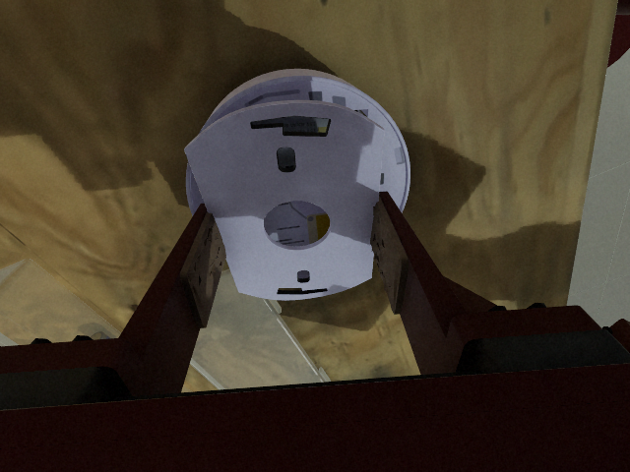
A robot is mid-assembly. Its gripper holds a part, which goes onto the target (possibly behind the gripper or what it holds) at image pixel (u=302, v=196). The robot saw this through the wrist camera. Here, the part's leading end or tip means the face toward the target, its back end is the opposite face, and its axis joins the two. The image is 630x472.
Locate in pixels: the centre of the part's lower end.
(295, 223)
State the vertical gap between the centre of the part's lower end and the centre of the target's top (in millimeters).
23 mm
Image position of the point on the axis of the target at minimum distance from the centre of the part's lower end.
(308, 224)
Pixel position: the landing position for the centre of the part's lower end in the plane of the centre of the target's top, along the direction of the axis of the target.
(291, 195)
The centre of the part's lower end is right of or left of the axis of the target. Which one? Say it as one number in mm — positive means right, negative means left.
-5
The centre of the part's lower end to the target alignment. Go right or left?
right
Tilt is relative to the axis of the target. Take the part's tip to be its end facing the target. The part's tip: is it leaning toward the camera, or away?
toward
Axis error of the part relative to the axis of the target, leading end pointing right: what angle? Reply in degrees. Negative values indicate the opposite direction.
5
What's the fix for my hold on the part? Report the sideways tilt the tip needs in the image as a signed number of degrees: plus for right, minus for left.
-5°
